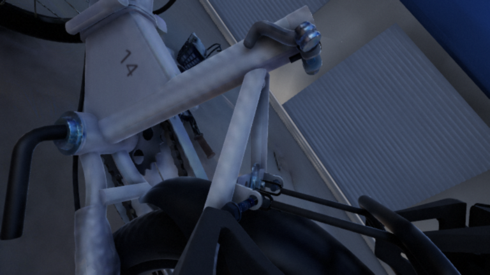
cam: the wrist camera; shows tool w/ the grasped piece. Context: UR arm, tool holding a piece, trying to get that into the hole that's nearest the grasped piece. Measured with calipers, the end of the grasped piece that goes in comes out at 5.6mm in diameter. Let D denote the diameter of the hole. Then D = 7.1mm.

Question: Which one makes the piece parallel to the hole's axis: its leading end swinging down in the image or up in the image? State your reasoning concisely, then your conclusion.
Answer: Leading end at (250,202)
10 mm back along its center line: (240,207)
If it were straight, that would be at (245,206)
The difference has a component of 1.8 px down in the image
At about 1.74 px/mm, that's 1.8 / 1.74 = 1.0 mm
Its back end leans asin(1.0 / 10) = 6° that way, so its leading end points up in the image
Final answer: down
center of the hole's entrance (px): (252,200)
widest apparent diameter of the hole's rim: 12 px
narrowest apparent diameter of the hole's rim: 10 px
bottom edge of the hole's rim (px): (252,206)
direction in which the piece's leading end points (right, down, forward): [0.60, -0.07, 0.80]
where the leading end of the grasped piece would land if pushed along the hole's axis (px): (252,200)
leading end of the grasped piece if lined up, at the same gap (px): (250,201)
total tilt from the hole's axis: 18°
